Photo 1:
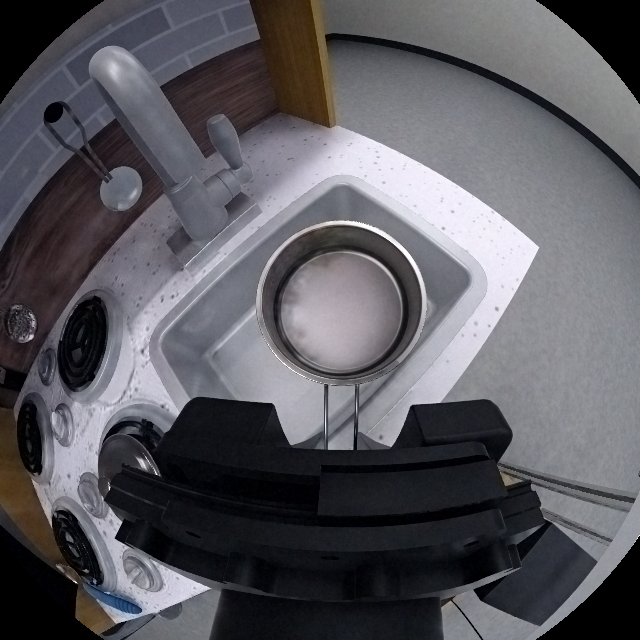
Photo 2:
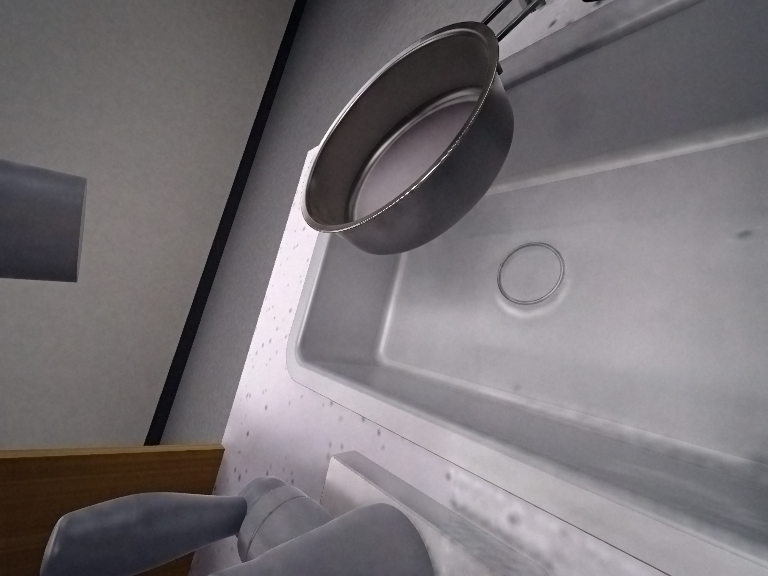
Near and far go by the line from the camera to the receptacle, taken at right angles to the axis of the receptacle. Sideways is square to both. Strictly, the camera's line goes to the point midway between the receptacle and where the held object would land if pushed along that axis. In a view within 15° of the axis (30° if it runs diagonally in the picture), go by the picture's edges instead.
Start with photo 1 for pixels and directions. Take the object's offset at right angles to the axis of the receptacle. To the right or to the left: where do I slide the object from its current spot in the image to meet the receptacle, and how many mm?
To the left, 23.6 mm

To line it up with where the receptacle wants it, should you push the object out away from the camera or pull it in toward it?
Push out

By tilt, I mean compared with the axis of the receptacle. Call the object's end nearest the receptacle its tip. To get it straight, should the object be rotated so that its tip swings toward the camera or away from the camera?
Toward the camera

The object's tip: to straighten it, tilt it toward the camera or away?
Toward, by 8°.

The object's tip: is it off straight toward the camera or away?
Away, by 8°.
